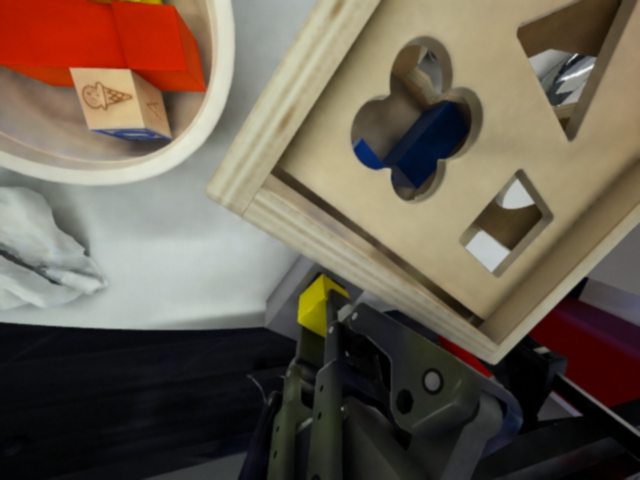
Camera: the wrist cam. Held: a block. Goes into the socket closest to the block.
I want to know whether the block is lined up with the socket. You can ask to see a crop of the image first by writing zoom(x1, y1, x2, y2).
zoom(270, 240, 370, 340)
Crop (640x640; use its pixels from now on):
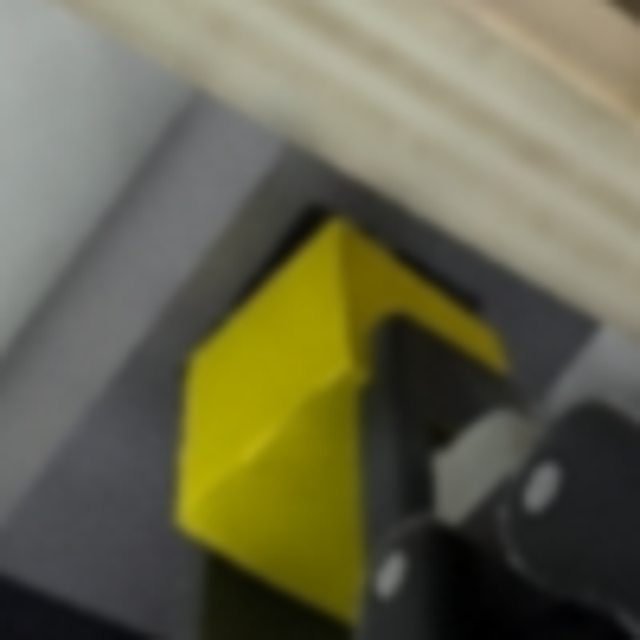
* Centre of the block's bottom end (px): (344, 347)
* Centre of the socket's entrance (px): (333, 338)
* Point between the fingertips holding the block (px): (363, 457)
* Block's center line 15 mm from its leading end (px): (351, 422)
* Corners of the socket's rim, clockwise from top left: (311, 199), (485, 301), (353, 465), (176, 376)
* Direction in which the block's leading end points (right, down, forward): [-0.04, -0.38, 0.92]
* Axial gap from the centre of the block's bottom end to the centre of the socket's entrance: 5.6 mm
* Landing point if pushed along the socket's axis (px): (335, 324)
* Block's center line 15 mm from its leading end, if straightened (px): (370, 415)
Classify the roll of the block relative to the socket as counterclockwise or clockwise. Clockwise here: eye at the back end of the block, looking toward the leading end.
Clockwise
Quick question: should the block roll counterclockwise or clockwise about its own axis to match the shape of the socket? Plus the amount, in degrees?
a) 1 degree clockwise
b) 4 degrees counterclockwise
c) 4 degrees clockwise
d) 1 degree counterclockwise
b
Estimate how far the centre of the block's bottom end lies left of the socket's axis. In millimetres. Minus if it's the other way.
-0.9
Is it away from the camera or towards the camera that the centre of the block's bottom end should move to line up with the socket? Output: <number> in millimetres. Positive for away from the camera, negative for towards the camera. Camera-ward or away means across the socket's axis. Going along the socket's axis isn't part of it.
2.0
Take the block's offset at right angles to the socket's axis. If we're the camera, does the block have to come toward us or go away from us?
away from us
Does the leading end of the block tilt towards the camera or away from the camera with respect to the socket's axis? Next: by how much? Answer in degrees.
0 degrees
